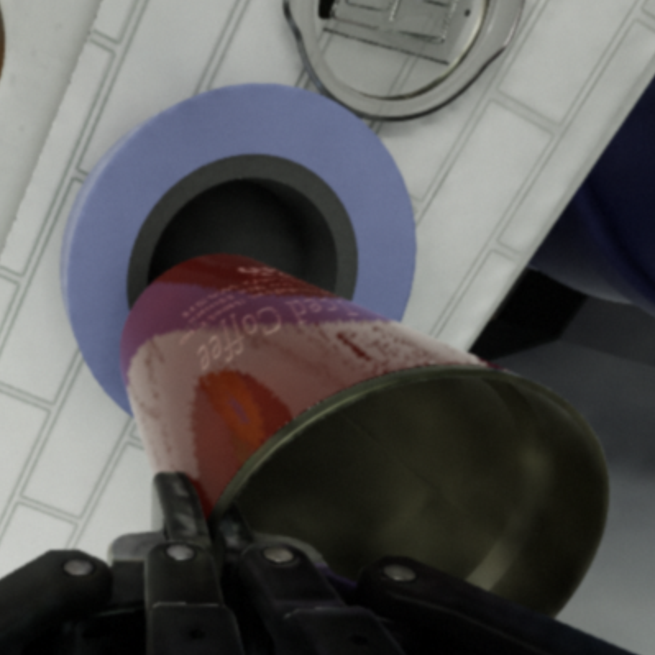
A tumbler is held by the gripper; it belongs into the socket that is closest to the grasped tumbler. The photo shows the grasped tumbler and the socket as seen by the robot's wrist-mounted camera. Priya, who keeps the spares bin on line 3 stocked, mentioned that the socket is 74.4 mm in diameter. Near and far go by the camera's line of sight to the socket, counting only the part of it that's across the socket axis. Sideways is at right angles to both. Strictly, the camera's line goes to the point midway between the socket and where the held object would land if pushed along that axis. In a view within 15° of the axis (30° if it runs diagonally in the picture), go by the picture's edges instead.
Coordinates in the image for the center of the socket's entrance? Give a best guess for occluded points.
(242, 281)
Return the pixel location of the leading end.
(209, 346)
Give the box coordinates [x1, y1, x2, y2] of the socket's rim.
[147, 177, 337, 374]
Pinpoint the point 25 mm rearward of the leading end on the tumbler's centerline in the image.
(229, 370)
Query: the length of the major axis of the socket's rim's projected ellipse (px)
204
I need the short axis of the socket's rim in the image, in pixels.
182
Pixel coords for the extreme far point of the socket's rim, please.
(317, 328)
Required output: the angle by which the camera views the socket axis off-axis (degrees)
18
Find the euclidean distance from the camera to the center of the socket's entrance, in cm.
30.4 cm
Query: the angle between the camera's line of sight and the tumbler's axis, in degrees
26
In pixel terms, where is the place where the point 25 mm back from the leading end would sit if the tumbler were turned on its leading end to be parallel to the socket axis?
(227, 361)
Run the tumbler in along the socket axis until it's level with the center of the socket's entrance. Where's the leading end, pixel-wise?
(198, 338)
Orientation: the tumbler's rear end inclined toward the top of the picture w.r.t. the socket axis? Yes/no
no
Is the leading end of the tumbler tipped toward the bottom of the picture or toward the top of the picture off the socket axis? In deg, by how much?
5° up
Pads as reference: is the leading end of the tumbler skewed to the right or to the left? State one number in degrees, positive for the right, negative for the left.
-7
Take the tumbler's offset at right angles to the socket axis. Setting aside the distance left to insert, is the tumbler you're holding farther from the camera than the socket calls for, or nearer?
Nearer
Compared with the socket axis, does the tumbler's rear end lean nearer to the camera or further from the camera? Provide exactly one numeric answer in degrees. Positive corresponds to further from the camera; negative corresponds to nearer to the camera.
6
